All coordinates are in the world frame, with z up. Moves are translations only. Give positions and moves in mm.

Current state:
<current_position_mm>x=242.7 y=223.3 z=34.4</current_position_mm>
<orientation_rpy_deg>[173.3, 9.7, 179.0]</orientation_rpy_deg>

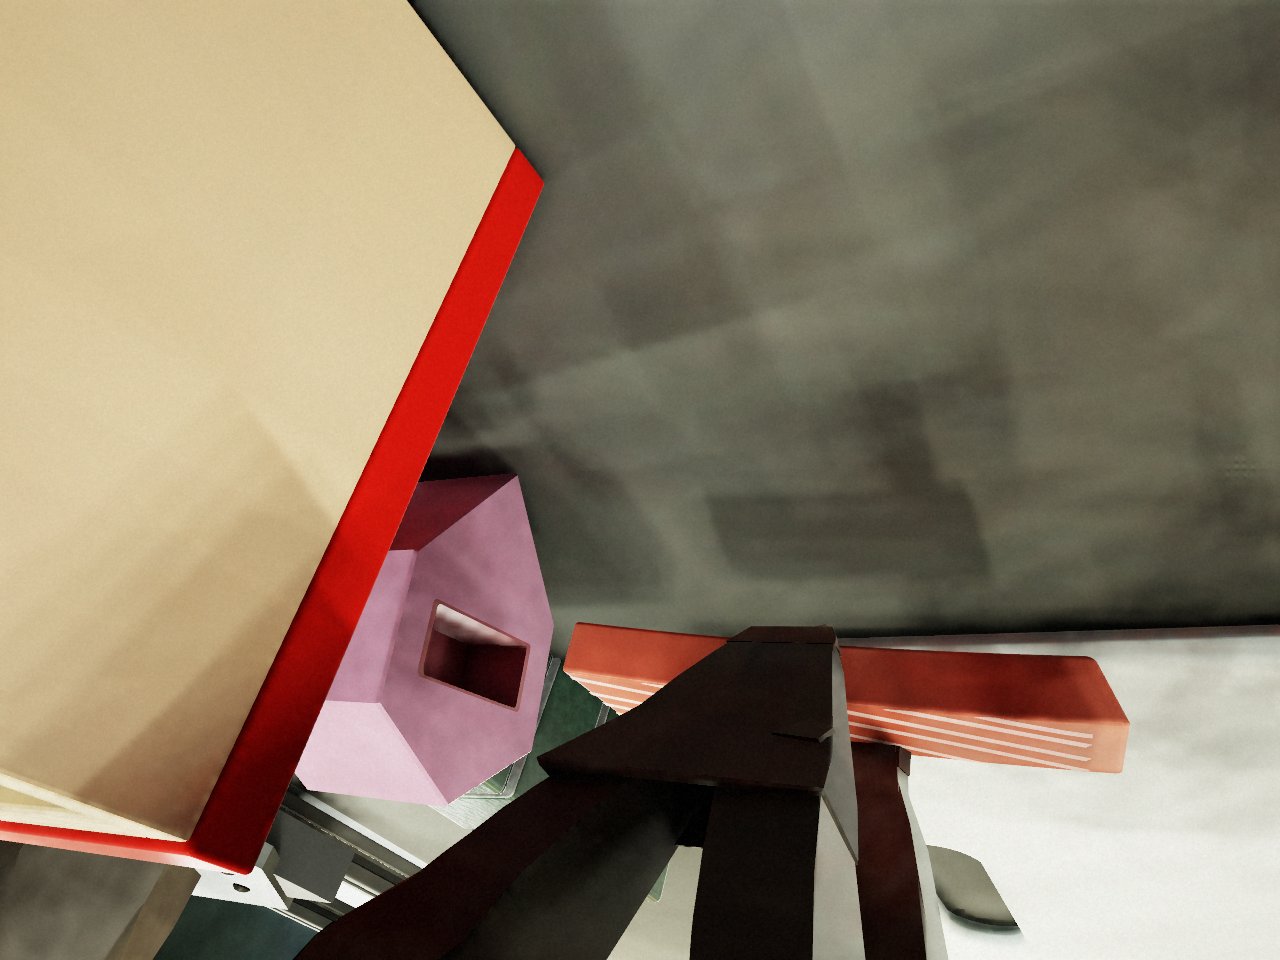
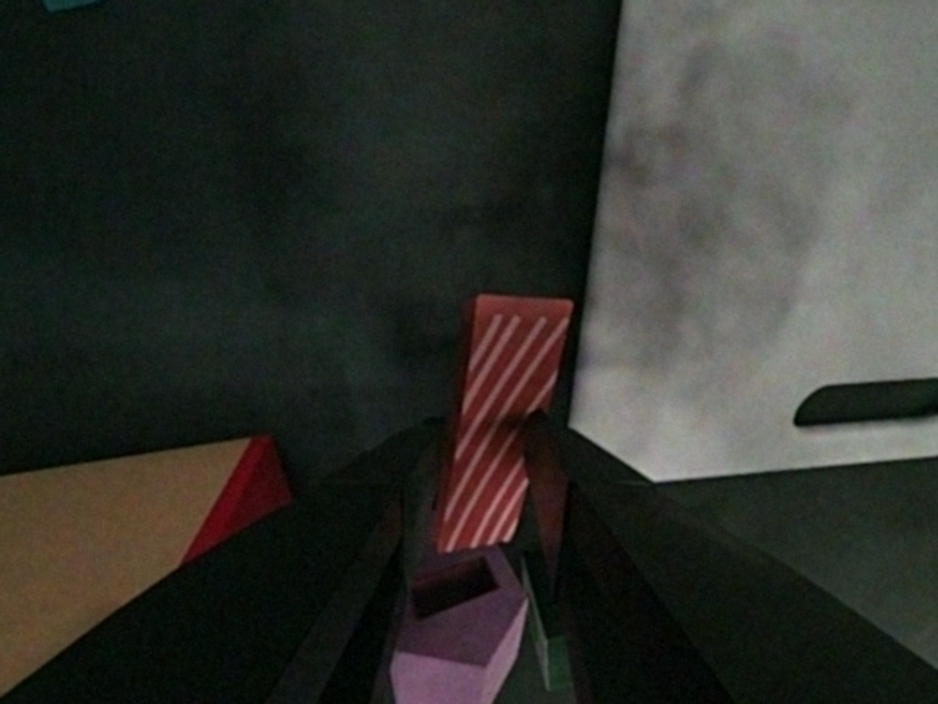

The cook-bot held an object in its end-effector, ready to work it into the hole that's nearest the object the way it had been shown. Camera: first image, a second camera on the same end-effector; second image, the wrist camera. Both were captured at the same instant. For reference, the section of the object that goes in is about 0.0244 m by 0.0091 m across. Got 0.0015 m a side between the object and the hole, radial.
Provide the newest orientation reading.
[173.3, 9.7, 179.0]

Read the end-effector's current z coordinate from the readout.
34.4 mm
